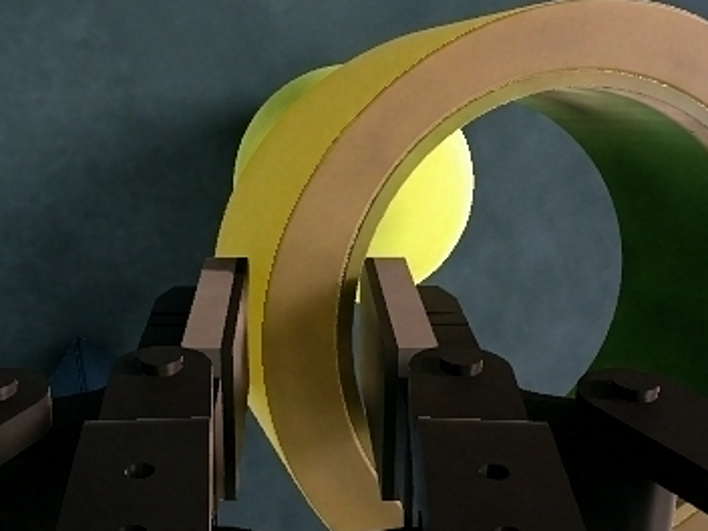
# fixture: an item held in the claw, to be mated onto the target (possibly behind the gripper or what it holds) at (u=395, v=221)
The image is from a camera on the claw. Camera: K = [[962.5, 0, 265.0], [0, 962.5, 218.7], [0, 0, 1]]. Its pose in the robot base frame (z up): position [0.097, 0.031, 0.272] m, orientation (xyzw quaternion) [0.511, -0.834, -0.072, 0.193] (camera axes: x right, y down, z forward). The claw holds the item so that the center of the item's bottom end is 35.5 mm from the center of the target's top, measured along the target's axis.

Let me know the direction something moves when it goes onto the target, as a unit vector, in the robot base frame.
[0.00, 0.00, -1.00]
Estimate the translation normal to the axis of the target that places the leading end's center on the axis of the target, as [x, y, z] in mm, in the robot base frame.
[-0.6, 0.3, 0.0]
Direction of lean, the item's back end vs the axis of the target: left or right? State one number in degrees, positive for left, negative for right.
3
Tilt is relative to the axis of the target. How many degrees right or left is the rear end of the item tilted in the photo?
3° left.
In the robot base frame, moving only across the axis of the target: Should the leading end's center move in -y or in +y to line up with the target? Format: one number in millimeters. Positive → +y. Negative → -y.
0
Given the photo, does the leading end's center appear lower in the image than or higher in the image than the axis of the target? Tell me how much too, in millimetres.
1 mm higher
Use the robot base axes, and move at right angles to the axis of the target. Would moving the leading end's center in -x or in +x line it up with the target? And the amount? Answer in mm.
1 mm -x
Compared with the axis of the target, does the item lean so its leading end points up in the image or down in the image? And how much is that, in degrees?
12° down
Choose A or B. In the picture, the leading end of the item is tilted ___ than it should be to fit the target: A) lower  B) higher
A
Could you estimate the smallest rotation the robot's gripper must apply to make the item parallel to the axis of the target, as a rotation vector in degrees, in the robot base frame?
[-3, -12, 0]
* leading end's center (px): (458, 271)
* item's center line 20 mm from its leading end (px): (500, 288)
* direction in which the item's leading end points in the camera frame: [-0.20, -0.11, 0.97]
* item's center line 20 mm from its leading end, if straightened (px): (504, 310)
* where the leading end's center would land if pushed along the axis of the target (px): (395, 218)
